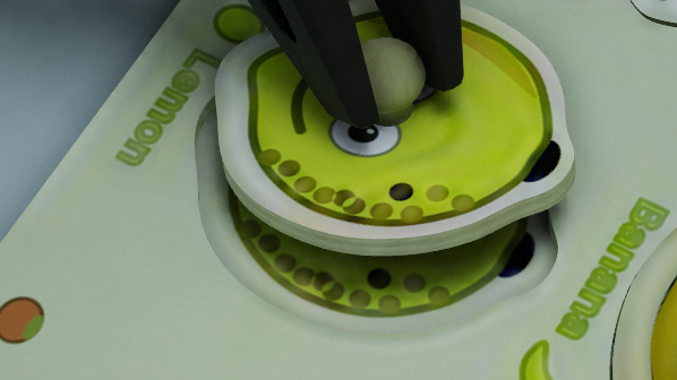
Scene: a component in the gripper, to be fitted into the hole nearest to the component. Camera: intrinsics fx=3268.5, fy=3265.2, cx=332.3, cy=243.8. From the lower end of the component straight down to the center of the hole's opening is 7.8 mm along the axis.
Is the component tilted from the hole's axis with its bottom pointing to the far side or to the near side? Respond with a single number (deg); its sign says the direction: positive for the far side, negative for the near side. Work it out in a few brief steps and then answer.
If it were straight, the component would be seen about 33° from end-on
It's seen about 44° from end-on
Its top leans 44 - 33 = 11° to the far side, so its bottom points to the near side
Answer: -11
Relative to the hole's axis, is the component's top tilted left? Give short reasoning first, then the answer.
Bottom at [392, 130]
10 mm back along its center line: [385, 83]
If it were straight, that would be at [392, 93]
The difference has a component of 7.2 px left
At about 6.86 px/mm, that's 7.2 / 6.86 = 1.0 mm
Its top leans asin(1.0 / 10) = 6° that way, so its bottom points right
Answer: yes
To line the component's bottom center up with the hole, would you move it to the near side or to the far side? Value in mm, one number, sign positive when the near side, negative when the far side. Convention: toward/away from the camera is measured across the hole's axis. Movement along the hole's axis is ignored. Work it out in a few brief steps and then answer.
Bottom at [392, 130], hole at [373, 187]
Gap along the axis ≈ 7.8 mm
Pushed straight in, it lands at [392, 158]
Its miss has a component of 29.5 px to the far side
Scale that way ≈ 5.66 px/mm
Offset = 29.5 / 5.66 = 5.2 mm
Answer: 5.2
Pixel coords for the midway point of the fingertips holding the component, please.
[398, 102]
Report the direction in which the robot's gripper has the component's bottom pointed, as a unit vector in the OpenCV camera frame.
[0.12, 0.66, 0.75]
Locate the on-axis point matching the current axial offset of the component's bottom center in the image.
[373, 159]
